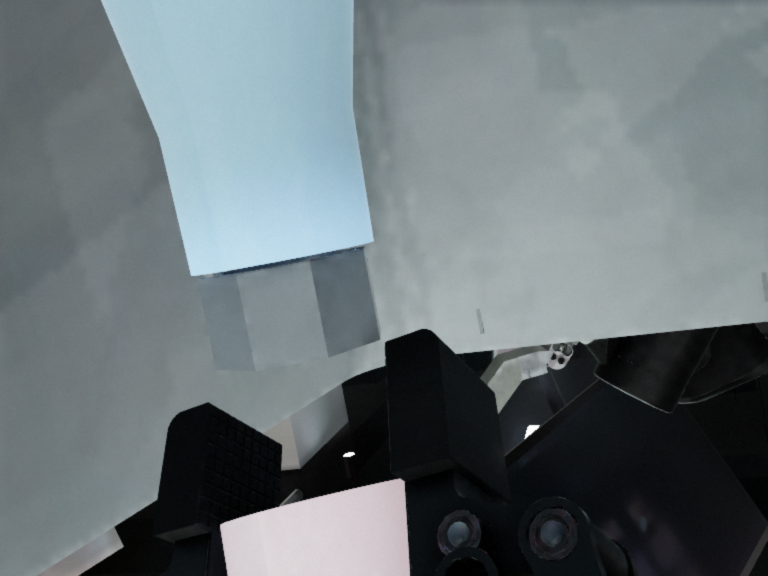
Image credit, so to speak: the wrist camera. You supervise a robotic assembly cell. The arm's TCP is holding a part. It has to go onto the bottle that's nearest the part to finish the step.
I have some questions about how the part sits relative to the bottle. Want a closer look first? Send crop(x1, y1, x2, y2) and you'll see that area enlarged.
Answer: crop(80, 156, 500, 576)
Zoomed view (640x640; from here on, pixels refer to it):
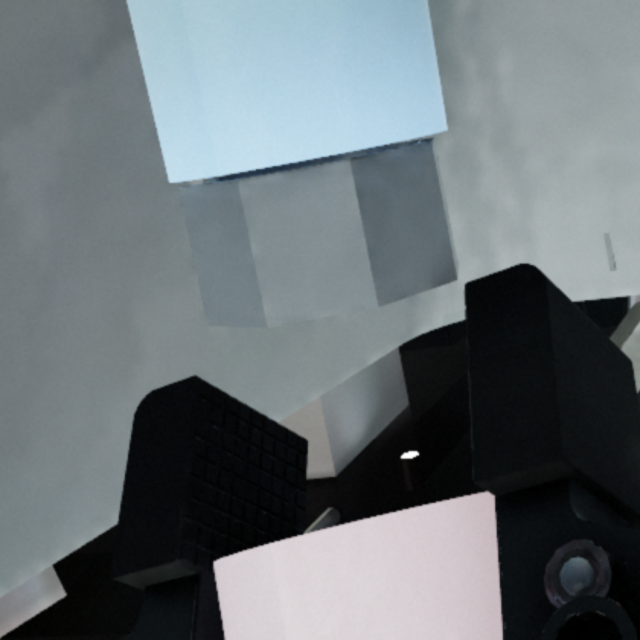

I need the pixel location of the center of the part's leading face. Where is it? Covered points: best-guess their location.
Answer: [384, 522]

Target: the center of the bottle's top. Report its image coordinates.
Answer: [338, 294]

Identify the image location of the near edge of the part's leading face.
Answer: [382, 514]

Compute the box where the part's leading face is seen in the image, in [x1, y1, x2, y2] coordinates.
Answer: [212, 481, 548, 562]

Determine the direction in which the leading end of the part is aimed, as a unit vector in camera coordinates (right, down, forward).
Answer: [-0.23, -0.93, 0.29]

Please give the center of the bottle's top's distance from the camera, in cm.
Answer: 10.8 cm

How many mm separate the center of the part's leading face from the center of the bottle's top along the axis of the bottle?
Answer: 19.6 mm

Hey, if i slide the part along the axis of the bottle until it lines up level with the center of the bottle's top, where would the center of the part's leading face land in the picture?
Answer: [341, 307]

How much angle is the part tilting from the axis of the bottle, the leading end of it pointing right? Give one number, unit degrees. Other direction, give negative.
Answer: 0

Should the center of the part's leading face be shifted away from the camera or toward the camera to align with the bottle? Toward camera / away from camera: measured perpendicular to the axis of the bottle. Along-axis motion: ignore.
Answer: Away

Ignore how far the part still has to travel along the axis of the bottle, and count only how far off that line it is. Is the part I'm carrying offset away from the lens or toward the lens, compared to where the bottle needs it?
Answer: It's offset toward the lens.

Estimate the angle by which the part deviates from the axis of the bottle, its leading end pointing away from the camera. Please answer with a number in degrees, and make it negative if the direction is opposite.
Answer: 22

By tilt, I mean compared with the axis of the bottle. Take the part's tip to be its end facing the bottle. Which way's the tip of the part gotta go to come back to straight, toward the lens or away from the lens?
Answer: Toward

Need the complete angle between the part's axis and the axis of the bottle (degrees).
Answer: 22°

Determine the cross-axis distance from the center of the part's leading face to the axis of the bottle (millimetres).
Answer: 8.1 mm
